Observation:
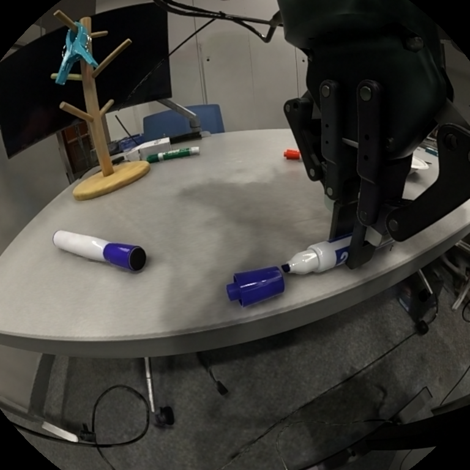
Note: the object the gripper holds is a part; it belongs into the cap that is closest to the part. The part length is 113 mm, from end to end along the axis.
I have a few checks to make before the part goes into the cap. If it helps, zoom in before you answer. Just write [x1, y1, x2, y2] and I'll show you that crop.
[240, 220, 340, 320]
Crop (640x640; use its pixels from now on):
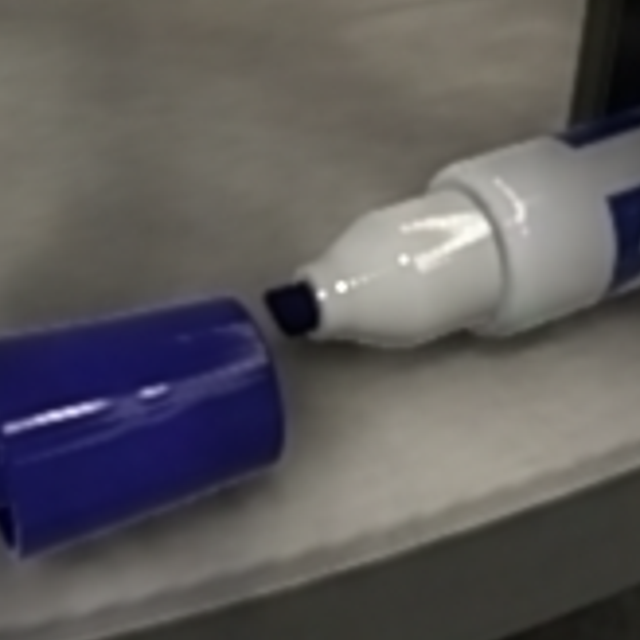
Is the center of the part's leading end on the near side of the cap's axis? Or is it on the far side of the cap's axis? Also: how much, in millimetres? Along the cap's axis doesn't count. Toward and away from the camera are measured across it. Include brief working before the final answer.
Leading end at (264, 313), cap at (247, 381)
Gap along the axis ≈ 4.6 mm
Pushed straight in, it lands at (217, 327)
Its miss has a component of 14.5 px to the far side
Scale that way ≈ 3.66 px/mm
Offset = 14.5 / 3.66 = 4.0 mm
=> far side, 4.0 mm
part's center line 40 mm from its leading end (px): (611, 200)
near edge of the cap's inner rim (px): (273, 375)
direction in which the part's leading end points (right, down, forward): [-0.96, 0.22, -0.17]
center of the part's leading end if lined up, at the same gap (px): (295, 366)
